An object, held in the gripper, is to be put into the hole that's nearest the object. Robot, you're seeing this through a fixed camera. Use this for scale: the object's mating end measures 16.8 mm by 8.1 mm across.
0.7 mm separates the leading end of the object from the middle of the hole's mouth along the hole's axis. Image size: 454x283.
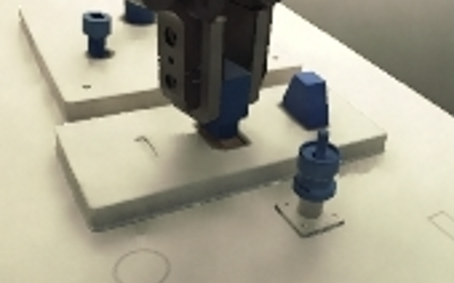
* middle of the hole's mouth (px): (220, 132)
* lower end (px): (216, 129)
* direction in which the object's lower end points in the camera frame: [-0.09, 0.85, 0.53]
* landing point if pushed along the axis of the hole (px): (216, 130)
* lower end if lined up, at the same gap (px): (220, 131)

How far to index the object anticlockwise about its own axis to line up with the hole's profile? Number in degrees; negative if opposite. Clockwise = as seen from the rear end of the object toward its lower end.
-10

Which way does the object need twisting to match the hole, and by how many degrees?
Clockwise, 10°

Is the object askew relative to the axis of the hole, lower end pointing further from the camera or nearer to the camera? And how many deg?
1 deg nearer

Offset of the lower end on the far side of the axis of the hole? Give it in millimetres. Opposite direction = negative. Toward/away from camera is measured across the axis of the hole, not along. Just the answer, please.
1.1
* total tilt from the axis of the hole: 1 deg
